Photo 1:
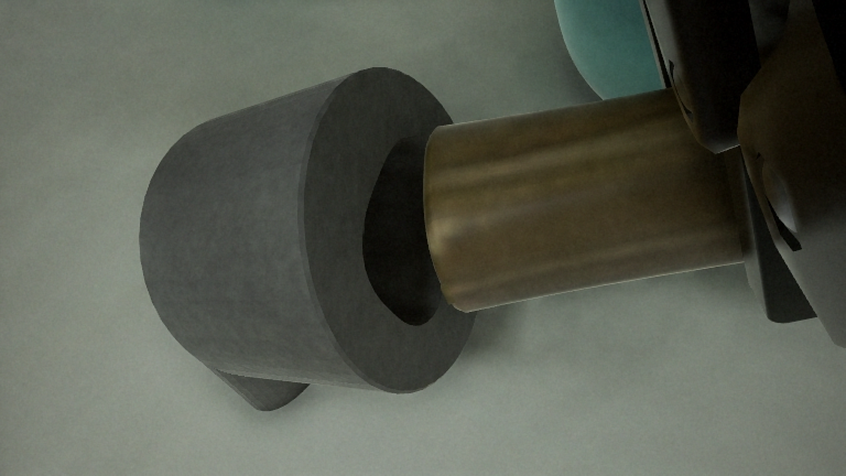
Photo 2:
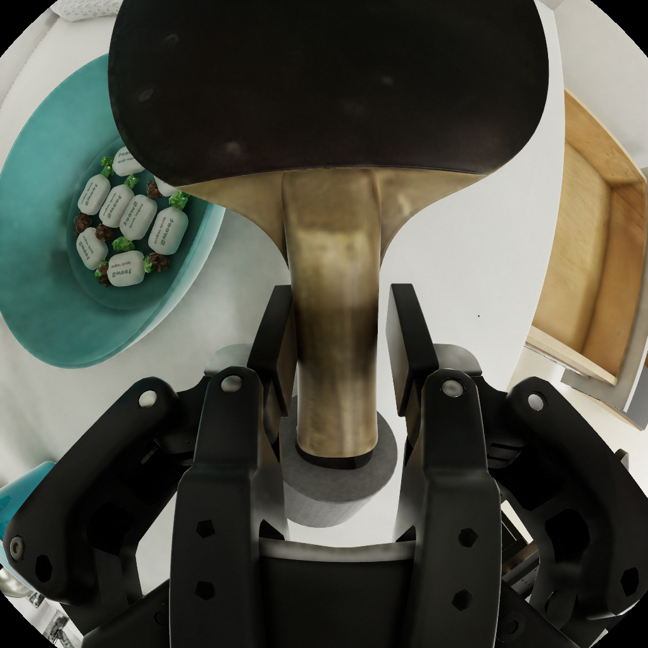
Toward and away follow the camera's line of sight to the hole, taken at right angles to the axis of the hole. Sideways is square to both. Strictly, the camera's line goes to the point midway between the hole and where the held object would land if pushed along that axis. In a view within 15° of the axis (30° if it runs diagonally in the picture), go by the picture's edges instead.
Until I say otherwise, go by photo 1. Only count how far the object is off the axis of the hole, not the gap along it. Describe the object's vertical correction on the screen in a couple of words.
Move it down

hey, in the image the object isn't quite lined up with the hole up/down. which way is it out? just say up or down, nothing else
up

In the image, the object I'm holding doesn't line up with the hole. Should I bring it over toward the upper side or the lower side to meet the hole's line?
lower

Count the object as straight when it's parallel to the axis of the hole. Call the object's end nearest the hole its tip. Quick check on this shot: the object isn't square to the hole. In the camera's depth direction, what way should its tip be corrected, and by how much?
Away from the camera, 17.6°

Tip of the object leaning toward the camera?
Yes

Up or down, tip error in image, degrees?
Down 4.3°

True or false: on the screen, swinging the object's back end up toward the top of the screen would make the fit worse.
True

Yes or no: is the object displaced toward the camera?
Yes

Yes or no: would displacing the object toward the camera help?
No
